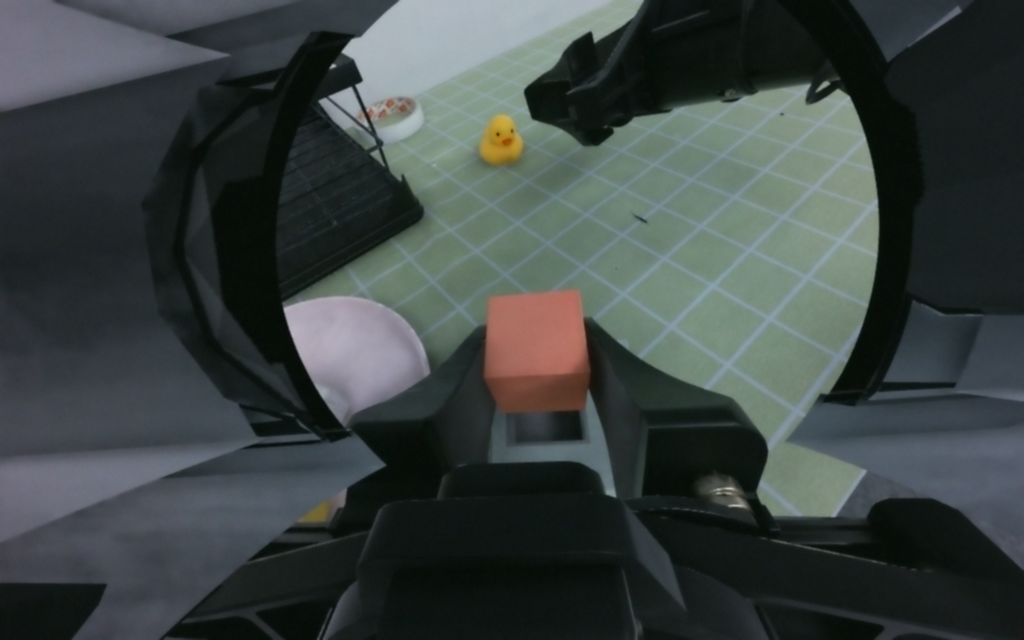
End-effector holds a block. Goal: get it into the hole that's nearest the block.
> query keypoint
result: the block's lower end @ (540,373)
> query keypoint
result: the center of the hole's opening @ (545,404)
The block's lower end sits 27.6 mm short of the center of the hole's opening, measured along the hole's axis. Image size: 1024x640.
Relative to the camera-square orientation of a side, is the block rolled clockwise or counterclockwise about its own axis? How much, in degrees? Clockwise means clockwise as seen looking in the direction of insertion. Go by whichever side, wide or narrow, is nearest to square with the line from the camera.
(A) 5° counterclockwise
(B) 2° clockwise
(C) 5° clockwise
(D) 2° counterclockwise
C
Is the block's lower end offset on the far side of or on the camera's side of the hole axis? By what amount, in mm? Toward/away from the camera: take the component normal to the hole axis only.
5 mm to the far side
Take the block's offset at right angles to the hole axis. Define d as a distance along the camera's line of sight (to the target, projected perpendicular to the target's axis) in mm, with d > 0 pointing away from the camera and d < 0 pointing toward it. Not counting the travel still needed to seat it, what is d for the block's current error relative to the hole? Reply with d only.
5
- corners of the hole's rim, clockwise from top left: (509,374), (577,369), (586,440), (509,442)
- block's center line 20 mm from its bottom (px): (537,350)
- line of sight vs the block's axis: 26°
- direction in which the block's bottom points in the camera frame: [0.14, 0.57, 0.81]
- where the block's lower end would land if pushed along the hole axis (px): (544,395)
